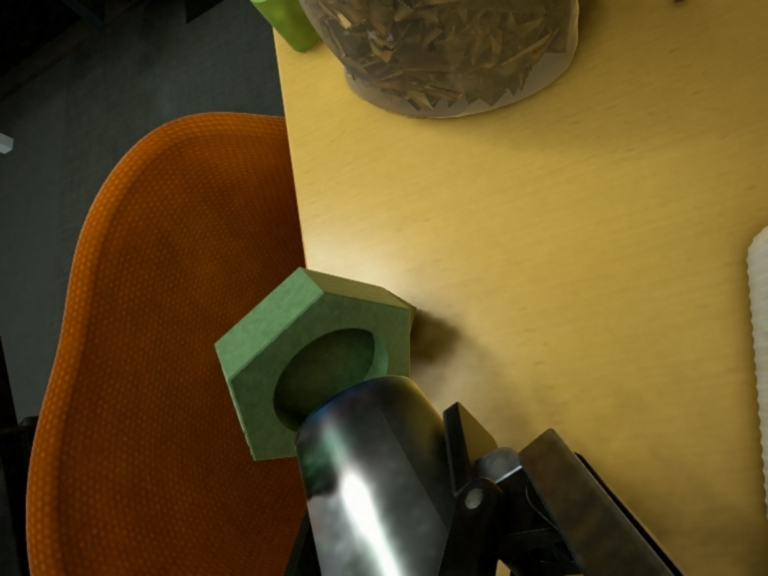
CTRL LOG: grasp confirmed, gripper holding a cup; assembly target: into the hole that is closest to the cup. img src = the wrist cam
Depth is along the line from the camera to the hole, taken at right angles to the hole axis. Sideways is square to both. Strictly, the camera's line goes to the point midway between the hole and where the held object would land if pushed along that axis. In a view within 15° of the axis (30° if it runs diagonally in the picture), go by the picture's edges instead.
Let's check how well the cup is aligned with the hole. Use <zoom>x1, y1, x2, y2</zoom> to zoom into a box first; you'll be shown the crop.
<zoom>210, 246, 540, 576</zoom>
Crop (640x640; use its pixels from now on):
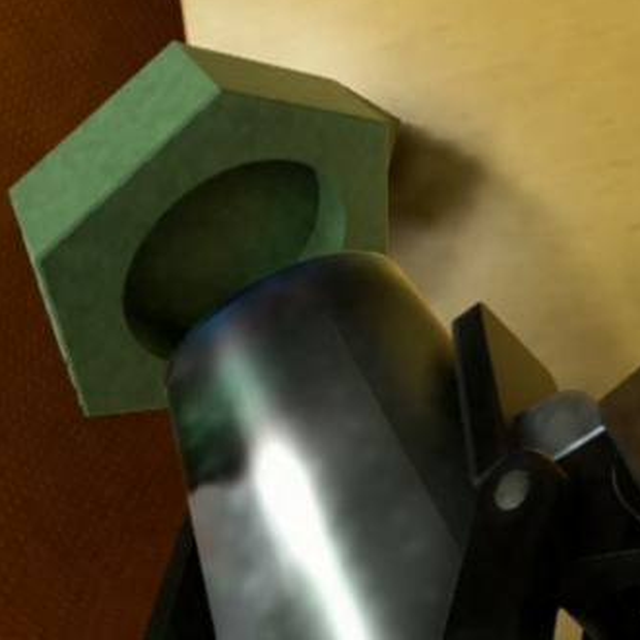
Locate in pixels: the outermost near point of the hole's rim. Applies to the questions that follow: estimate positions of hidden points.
x=189, y=190
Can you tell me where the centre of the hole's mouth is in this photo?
x=243, y=265
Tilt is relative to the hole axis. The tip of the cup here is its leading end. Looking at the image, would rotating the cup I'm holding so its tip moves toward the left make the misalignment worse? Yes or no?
No
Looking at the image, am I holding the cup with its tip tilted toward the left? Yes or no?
No
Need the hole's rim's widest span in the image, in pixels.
252
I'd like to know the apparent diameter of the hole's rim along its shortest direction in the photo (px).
167
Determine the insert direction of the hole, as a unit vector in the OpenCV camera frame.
[-0.53, -0.41, 0.74]
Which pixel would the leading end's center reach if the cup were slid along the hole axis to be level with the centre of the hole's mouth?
x=242, y=266
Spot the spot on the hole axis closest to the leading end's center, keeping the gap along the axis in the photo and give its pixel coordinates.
x=287, y=326
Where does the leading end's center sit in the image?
x=286, y=327
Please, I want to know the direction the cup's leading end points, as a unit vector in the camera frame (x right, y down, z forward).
[-0.44, -0.65, 0.62]
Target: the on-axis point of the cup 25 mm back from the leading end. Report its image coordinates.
x=339, y=441
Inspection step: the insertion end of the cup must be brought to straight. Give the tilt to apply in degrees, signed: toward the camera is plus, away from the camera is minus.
-13°
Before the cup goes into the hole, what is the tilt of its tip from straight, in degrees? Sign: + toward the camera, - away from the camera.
+13°
